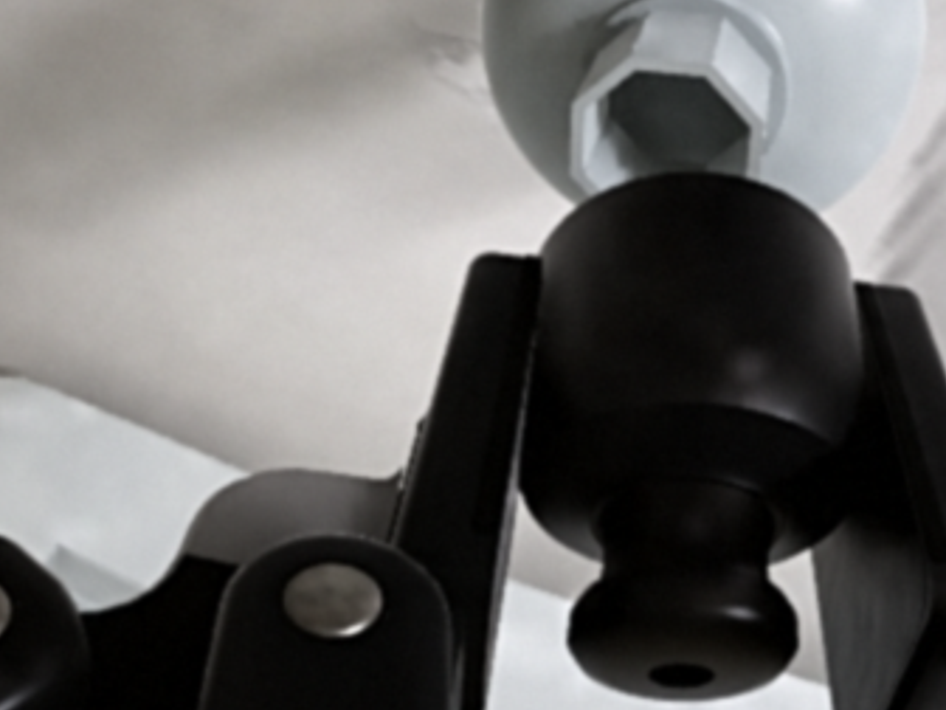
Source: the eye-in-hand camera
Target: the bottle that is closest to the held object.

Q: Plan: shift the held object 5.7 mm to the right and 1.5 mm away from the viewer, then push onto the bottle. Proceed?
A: Not yet. That move goes the wrong way. Swing the held object's rear end 8.6 degrees to the left and 13.1 degrees toward the viewer, pivoting on its leading end. Shift the held object 5.7 mm to the left and 1.5 mm away from the viewer. Then push it straight on.
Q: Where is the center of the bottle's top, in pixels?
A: (665,150)
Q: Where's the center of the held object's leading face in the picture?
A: (692,283)
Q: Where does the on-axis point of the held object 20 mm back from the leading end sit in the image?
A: (688,474)
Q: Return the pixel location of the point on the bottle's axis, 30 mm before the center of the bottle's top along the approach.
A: (620,298)
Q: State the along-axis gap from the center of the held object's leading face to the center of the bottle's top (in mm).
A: 27.2
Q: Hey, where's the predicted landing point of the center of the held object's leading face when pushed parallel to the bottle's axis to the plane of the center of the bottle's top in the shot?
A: (719,150)
